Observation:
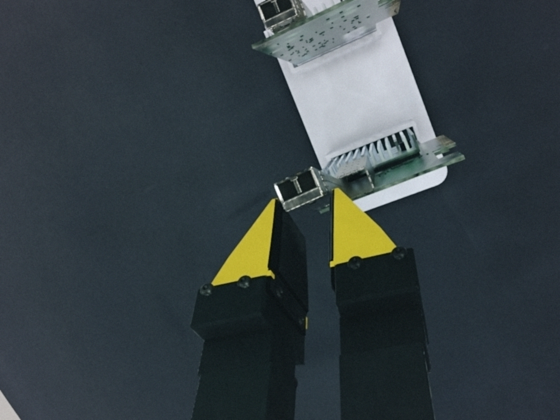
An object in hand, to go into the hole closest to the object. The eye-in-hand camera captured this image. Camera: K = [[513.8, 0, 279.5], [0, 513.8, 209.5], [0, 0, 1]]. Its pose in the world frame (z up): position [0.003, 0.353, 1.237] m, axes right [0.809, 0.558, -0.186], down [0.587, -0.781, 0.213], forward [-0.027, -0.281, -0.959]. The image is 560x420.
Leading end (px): (330,196)
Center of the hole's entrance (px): (353,185)
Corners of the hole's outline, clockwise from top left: (333,180), (364,168), (373,189), (341,201)
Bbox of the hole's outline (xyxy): [333, 168, 373, 201]
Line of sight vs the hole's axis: 10°

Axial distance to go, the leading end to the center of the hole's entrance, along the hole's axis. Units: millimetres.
Can't tell exactly when looking along the axis: probably 0 to 21 mm. A look from the side would help.
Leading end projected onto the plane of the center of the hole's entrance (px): (331,194)

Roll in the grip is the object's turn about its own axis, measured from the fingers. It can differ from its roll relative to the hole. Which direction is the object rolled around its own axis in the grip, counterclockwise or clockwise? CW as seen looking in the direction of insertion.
Counterclockwise

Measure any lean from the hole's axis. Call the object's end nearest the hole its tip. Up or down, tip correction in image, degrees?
Up 13°

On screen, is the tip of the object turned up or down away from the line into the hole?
down

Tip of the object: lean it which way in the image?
Left

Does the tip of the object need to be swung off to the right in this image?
No.

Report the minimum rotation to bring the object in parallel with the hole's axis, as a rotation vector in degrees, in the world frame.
[8, 12, 0]

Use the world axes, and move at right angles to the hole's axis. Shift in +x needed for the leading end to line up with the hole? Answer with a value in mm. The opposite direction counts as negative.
+4.9

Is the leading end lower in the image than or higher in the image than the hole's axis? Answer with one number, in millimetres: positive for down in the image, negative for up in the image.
+4.2
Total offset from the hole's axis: 9.9 mm
